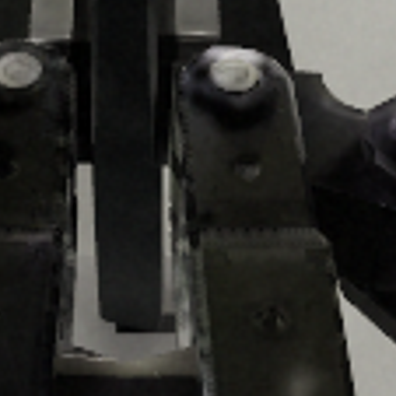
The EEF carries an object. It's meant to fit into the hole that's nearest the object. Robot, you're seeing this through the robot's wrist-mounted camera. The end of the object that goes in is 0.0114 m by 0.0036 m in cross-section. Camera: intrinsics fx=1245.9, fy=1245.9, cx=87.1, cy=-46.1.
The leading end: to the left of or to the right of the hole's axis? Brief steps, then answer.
Leading end at [131, 319], hole at [153, 323]
Gap along the axis ≈ 0.5 mm
Pushed straight in, it lands at [131, 321]
Its miss has a component of 21.7 px left
Scale that way ≈ 5.66 px/mm
Offset = 21.7 / 5.66 = 3.8 mm
Answer: left
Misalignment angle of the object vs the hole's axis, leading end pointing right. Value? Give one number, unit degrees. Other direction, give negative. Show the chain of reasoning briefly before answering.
Leading end at [131, 319]
50 mm back along its center line: [129, 106]
If it were straight, that would be at [129, 73]
The difference has a component of 0.5 px right
At about 6.36 px/mm, that's 0.5 / 6.36 = 0.1 mm
Its tail end leans asin(0.1 / 50) = 0° that way
Answer: 0
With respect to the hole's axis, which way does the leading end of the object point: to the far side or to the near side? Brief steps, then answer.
If it were straight, the object would be seen about 49° from end-on
It's seen about 39° from end-on
Its tail end leans 49 - 39 = 10° to the near side, so its leading end points to the far side
Answer: far side
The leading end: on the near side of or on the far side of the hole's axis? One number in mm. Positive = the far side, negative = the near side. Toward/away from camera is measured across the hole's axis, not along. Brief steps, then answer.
Leading end at [131, 319], hole at [153, 323]
Gap along the axis ≈ 0.5 mm
Pushed straight in, it lands at [131, 321]
Its miss has a component of 2.0 px to the far side
Scale that way ≈ 3.86 px/mm
Offset = 2.0 / 3.86 = 0.5 mm
Answer: 0.5
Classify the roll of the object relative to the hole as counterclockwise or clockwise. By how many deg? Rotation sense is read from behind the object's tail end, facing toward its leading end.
clockwise, 12°
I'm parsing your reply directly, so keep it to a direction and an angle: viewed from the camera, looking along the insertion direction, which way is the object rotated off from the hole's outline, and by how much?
clockwise 12°
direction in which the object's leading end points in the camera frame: [0.03, 0.82, 0.57]
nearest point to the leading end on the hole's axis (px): [153, 321]
